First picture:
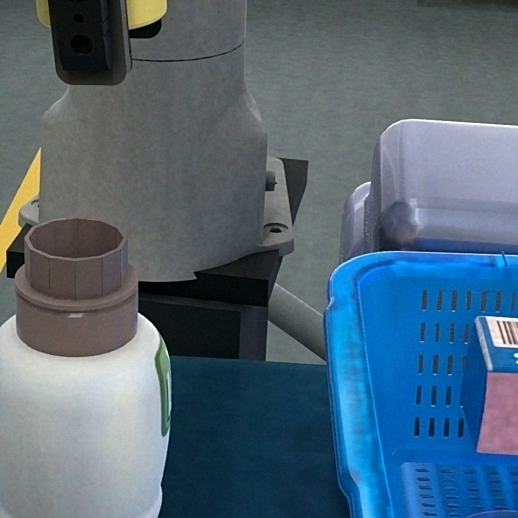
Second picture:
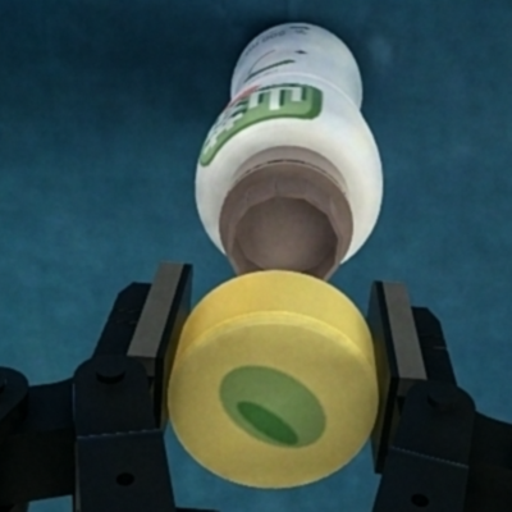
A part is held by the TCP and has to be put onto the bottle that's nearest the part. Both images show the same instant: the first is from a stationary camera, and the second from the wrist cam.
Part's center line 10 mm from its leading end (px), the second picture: (274, 382)
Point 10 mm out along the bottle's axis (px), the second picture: (283, 260)
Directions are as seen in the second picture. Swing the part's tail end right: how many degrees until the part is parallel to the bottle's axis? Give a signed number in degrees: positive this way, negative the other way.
0
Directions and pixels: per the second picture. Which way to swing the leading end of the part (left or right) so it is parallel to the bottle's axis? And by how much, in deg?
0°
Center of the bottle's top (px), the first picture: (76, 237)
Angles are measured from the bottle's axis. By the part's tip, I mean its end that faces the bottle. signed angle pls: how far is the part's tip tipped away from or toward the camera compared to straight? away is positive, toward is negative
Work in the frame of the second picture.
-4°
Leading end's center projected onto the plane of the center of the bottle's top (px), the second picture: (287, 216)
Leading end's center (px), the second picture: (276, 352)
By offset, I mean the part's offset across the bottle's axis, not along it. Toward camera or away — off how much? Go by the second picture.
9.3 mm toward the camera.
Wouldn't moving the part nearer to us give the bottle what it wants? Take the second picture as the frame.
No
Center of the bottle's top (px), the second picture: (284, 246)
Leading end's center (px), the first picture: (102, 15)
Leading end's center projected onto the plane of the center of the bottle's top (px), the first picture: (103, 240)
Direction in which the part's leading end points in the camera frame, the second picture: [-0.03, -0.36, 0.93]
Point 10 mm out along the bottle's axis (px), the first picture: (76, 210)
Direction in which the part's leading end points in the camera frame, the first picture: [0.03, 0.90, 0.44]
